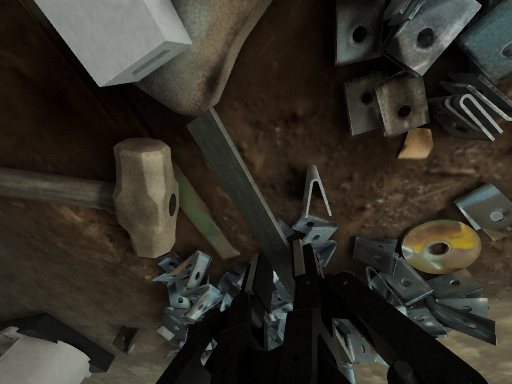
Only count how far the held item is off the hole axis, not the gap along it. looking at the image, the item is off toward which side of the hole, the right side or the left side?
the right side
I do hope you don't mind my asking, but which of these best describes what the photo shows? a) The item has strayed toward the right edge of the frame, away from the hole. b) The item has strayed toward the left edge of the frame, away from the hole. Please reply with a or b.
a
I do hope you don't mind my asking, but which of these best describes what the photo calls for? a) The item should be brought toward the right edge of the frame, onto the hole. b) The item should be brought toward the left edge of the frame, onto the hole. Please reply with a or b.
b
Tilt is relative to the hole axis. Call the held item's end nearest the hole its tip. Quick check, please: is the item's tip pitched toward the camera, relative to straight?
No
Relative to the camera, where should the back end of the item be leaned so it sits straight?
Away from the camera
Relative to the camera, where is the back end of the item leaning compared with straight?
Toward the camera
